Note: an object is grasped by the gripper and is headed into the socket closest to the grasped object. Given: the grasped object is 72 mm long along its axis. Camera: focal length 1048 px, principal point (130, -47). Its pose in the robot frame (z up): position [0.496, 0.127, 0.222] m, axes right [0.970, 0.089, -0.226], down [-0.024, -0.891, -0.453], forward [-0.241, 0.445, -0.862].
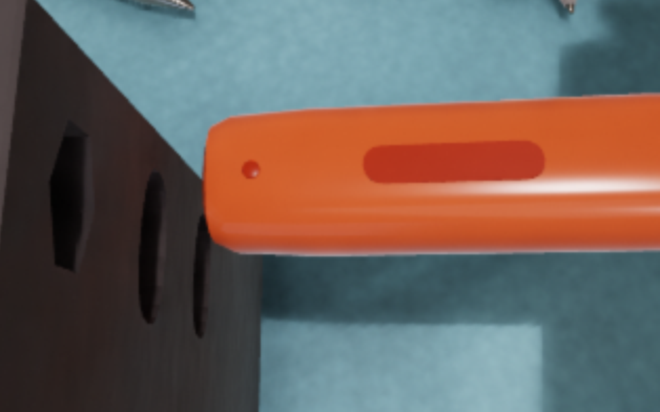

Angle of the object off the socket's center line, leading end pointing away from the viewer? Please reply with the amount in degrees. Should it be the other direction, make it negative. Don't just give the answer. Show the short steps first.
If it were straight, the object would be seen about 80° from end-on
It's seen about 77° from end-on
Its rear end leans 80 - 77 = 3° toward the viewer, so its leading end points away from the viewer
Answer: 3
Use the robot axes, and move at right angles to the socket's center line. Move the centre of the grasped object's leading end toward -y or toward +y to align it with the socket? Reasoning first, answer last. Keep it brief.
Move toward the bottom of the picture ≈ 7.0 mm, along [0.00, -0.97, -0.22]
Move away from the viewer ≈ -1.7 mm, along [0.00, 0.22, -0.97]
y: 7.0 × -0.97 + -1.7 × 0.22 = -7.2 mm
Answer: -y
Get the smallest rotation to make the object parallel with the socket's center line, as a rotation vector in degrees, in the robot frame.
[0, 4, -2]
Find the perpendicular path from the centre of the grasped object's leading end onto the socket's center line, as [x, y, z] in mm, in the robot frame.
[0.0, -7.2, 0.1]
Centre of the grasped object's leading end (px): (209, 184)
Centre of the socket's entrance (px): (153, 245)
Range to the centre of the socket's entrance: 12.4 cm
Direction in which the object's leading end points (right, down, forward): [-0.96, 0.09, 0.28]
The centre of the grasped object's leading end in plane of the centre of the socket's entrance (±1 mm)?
No
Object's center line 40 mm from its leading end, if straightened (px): (582, 195)
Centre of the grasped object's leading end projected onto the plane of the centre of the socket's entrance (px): (158, 183)
